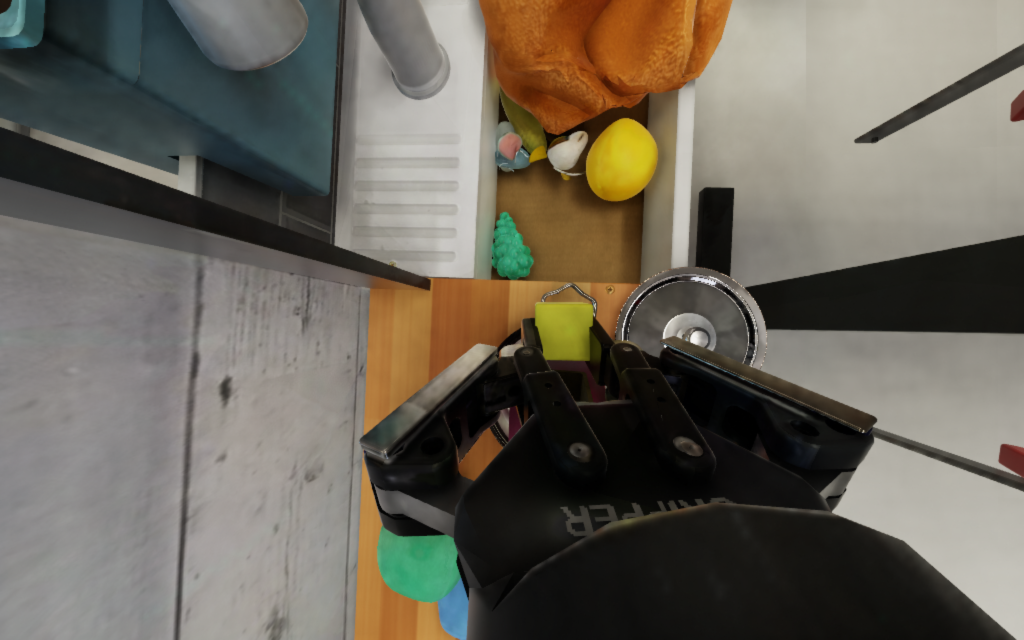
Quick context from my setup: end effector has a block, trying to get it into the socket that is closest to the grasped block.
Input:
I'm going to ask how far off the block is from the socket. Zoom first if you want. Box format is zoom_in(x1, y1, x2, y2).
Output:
zoom_in(470, 250, 650, 430)
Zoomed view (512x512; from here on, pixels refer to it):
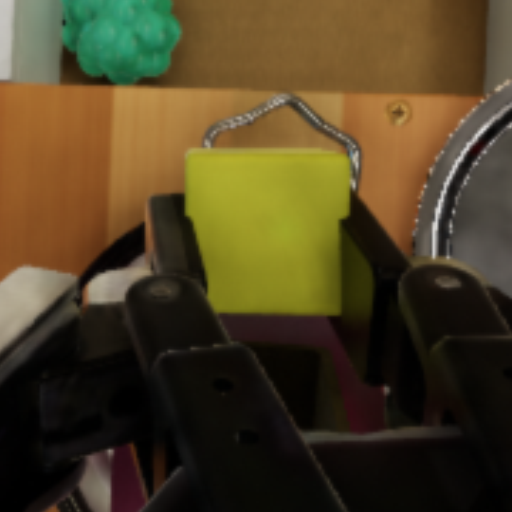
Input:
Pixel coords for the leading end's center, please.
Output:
(258, 299)
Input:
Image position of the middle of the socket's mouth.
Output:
(244, 381)
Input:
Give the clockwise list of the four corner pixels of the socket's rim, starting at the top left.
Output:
(168, 339), (320, 350), (338, 433), (155, 417)
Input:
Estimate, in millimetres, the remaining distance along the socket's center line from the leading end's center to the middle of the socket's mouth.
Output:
14 mm
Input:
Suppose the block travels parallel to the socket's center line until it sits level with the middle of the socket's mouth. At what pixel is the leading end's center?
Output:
(253, 364)
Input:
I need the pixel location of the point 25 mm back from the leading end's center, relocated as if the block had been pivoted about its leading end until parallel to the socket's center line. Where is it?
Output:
(267, 176)
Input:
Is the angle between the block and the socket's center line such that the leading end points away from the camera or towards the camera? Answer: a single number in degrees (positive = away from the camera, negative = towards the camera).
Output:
-11
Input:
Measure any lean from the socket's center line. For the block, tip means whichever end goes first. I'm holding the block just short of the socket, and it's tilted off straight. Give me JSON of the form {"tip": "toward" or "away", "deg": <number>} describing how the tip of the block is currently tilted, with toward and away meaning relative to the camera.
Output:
{"tip": "toward", "deg": 11}
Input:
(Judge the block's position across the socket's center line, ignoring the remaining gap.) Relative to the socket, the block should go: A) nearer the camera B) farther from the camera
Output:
A
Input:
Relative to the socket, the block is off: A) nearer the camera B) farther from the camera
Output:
B
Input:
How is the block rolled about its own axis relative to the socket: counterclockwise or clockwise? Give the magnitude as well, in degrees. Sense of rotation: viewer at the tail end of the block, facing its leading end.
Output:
Counterclockwise, 2°
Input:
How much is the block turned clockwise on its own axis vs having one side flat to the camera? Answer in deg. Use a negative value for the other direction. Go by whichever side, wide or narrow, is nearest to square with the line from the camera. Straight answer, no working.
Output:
-5
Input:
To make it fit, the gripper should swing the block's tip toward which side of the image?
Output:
Left
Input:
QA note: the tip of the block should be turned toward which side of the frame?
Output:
Left
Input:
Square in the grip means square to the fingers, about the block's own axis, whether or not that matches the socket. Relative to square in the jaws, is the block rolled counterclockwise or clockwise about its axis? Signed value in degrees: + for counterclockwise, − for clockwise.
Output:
-6
